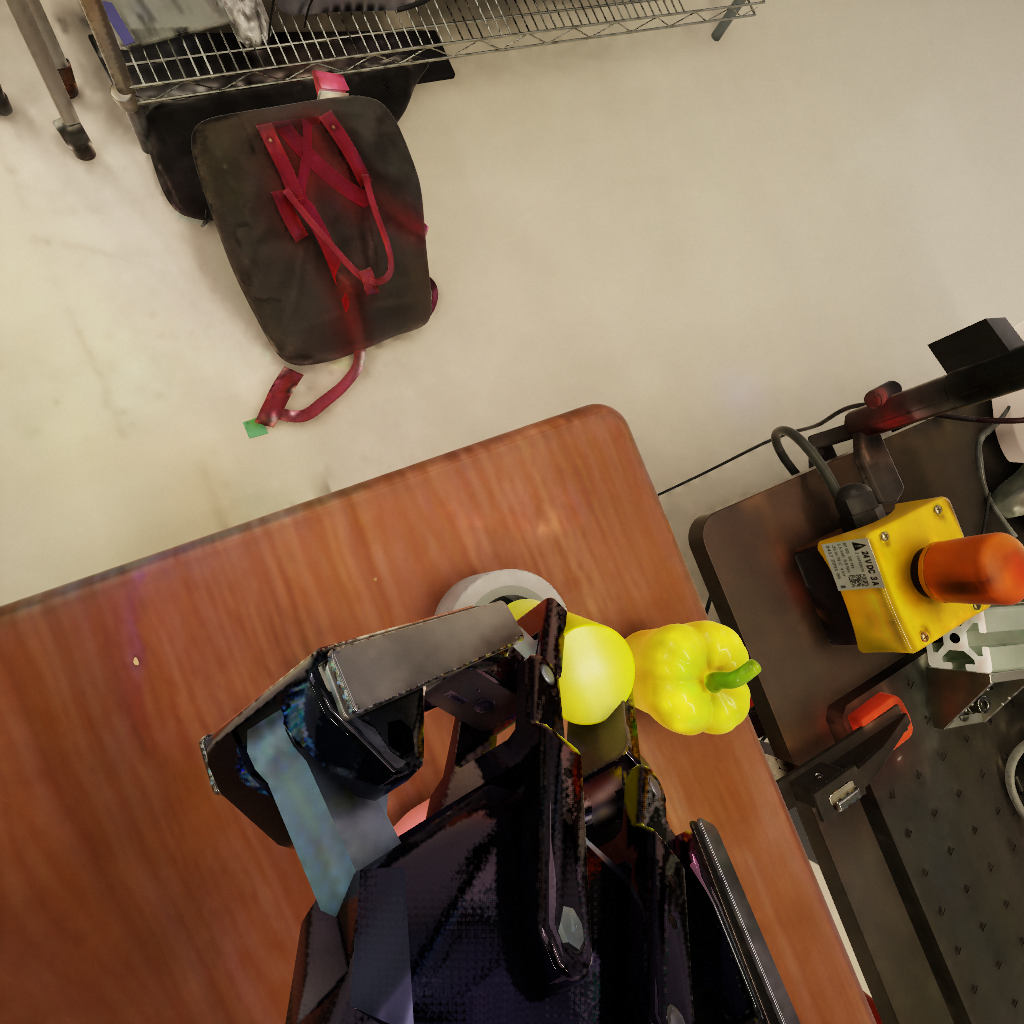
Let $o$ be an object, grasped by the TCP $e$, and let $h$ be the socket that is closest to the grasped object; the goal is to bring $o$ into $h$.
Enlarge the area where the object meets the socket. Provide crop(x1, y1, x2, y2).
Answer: crop(450, 540, 650, 740)
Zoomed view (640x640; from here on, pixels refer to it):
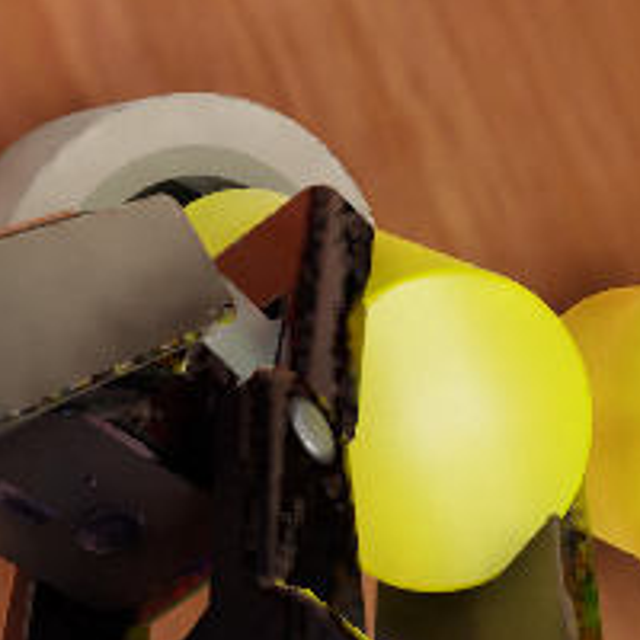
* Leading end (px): (241, 310)
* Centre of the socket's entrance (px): (199, 299)
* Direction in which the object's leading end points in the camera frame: [-0.30, 0.02, 0.95]
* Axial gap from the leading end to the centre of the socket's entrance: 7.6 mm
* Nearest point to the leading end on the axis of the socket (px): (217, 302)
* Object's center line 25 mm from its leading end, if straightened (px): (314, 322)
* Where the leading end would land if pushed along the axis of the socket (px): (222, 306)
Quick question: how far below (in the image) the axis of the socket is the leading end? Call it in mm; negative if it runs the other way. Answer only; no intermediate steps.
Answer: +0.4
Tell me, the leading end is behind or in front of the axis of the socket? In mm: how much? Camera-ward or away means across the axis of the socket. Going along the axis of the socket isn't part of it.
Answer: Behind, 3.2 mm
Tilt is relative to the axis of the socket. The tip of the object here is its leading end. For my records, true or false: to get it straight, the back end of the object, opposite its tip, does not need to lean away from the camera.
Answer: True
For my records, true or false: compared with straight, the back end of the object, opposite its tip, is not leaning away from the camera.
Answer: False
